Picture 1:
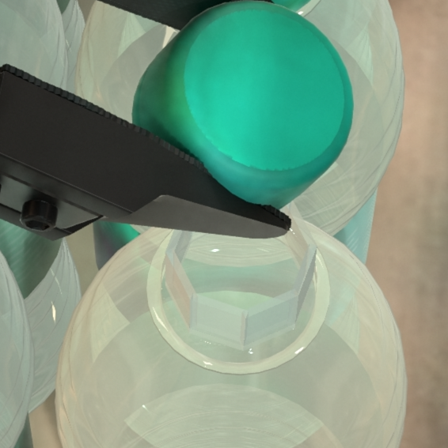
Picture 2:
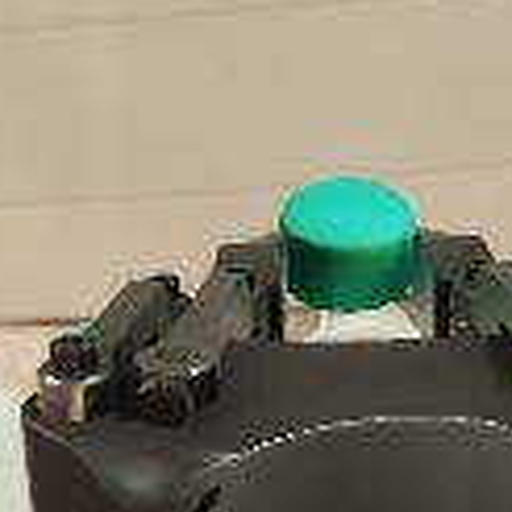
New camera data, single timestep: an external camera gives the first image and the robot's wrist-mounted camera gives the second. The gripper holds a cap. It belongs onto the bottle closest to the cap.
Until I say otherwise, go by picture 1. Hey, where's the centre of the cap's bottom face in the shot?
(225, 128)
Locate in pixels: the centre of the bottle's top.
(241, 248)
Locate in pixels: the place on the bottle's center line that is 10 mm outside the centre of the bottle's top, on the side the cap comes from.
(242, 223)
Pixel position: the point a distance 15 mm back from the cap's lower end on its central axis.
(258, 95)
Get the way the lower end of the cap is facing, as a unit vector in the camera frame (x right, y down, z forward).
[-0.36, 0.30, 0.89]
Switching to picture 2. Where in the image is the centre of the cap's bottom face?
(346, 272)
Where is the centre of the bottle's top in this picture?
(363, 332)
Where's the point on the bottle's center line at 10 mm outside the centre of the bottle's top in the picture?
(362, 314)
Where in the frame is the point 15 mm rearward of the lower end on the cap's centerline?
(347, 220)
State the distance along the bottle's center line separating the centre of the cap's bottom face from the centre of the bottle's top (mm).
37 mm
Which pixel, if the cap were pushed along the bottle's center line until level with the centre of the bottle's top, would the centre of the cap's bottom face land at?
(352, 346)
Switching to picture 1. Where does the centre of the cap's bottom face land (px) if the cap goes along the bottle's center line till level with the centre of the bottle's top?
(220, 228)
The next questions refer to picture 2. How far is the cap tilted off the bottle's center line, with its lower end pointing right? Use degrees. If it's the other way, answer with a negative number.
-3.8
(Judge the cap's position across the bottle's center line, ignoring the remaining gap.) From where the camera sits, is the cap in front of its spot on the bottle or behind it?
in front
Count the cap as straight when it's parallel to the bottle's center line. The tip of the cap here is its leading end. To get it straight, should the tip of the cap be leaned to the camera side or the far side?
Lean it 19.1° to the far side.
